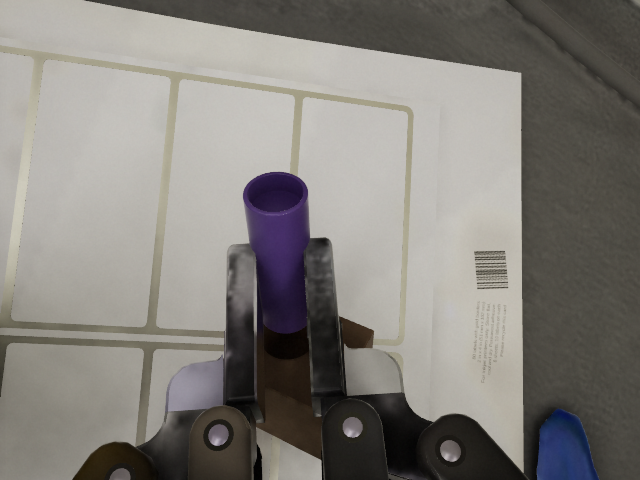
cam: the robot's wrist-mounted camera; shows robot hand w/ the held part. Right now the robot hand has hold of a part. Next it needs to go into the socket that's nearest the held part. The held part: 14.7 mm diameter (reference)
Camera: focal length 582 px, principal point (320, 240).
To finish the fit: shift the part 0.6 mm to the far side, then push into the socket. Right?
Not yet. That move goes the wrong way. Move the part 0.6 mm to the near side. Then guide it straight in.
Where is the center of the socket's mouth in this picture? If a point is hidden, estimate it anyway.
(287, 335)
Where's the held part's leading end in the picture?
(286, 311)
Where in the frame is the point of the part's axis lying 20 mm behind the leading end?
(282, 263)
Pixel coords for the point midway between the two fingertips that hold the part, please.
(280, 262)
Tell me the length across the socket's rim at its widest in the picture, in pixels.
56 px
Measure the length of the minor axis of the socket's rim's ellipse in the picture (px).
46 px
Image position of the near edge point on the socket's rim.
(290, 359)
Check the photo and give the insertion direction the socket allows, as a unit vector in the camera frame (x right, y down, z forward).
[0.01, 0.68, 0.73]
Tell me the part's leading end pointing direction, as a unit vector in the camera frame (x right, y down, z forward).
[0.01, 0.68, 0.73]
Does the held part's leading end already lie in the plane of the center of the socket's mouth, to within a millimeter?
no
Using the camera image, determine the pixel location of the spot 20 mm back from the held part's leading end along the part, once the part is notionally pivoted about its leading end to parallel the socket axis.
(282, 263)
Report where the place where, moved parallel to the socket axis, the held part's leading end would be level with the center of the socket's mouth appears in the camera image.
(288, 333)
